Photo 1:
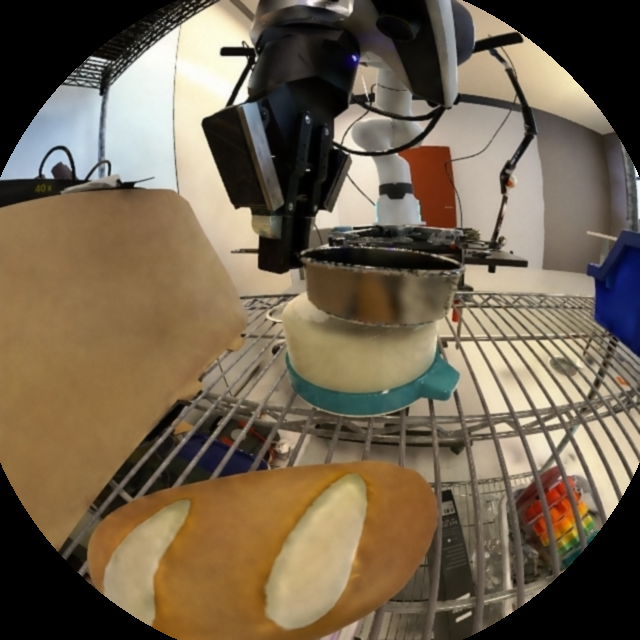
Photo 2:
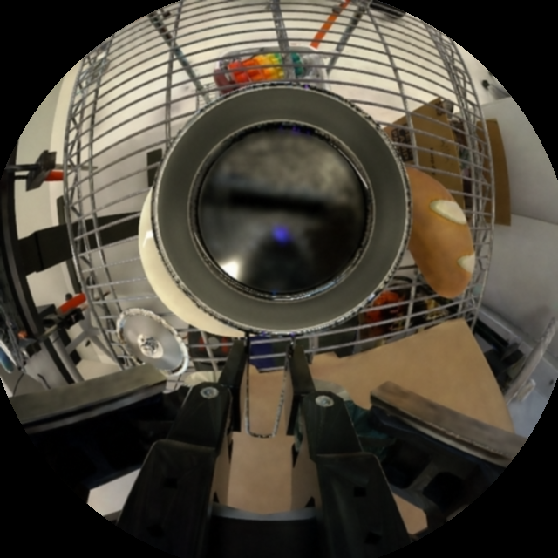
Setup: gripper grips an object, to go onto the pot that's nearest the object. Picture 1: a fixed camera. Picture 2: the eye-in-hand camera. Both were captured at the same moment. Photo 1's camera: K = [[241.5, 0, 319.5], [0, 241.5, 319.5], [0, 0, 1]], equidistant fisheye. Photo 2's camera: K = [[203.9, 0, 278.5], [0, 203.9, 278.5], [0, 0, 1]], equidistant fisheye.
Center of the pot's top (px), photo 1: x=359, y=297
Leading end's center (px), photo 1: x=378, y=299
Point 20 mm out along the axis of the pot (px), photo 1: x=357, y=270
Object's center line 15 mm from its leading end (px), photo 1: x=380, y=275
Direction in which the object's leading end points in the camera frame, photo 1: [0.00, 0.92, 0.39]
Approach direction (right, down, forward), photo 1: [0.12, 0.92, 0.39]
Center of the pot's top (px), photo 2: x=229, y=246
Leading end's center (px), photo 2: x=281, y=207
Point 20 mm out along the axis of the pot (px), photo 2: x=221, y=255
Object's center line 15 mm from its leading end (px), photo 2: x=282, y=203
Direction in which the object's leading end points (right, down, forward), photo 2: [-0.01, -0.23, 0.97]
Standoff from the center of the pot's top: 7.4 mm
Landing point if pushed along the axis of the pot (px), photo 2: x=280, y=208
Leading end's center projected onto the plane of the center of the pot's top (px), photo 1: x=379, y=310
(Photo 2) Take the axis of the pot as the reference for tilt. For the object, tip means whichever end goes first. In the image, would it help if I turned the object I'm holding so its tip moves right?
No
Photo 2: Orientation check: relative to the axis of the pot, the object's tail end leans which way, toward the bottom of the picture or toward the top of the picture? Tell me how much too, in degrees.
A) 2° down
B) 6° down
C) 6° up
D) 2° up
C
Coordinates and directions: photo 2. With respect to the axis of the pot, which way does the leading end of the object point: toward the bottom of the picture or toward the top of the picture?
Down
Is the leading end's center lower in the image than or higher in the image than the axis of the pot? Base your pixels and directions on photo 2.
Higher
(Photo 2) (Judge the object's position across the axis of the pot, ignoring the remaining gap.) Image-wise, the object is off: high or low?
High
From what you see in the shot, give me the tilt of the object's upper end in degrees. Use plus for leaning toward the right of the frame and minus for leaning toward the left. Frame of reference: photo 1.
7°
